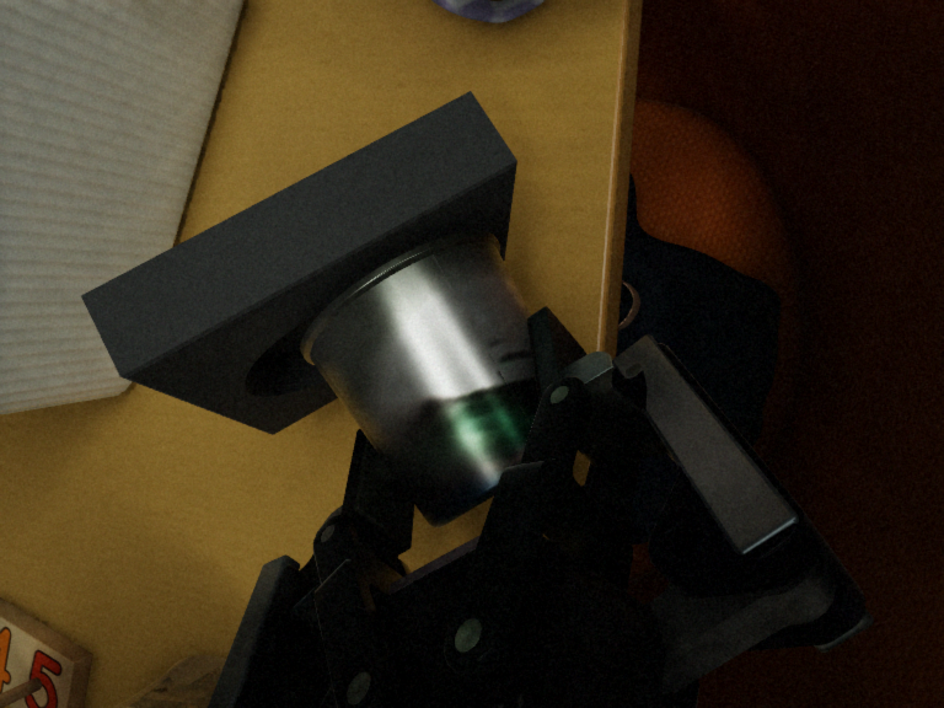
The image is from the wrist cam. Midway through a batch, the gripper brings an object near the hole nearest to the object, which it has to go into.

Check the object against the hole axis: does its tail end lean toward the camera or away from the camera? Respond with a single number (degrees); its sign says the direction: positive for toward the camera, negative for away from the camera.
-1
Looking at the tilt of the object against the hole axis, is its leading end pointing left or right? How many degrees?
1° left
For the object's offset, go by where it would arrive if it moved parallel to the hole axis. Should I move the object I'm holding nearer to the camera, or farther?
I should move it farther.
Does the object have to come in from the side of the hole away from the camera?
No
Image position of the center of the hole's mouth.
(345, 340)
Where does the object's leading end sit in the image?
(402, 299)
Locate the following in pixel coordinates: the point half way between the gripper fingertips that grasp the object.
(467, 383)
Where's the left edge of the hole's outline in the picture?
(251, 394)
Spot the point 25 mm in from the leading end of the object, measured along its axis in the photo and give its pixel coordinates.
(444, 368)
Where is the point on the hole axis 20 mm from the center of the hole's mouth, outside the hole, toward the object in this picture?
(374, 392)
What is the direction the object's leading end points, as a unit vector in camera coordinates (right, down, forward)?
[-0.52, -0.83, 0.18]
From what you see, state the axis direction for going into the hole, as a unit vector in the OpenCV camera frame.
[-0.51, -0.84, 0.19]
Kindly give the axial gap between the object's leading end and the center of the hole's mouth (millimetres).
3.0
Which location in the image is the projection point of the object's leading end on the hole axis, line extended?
(349, 348)
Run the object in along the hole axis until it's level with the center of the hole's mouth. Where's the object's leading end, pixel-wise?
(397, 291)
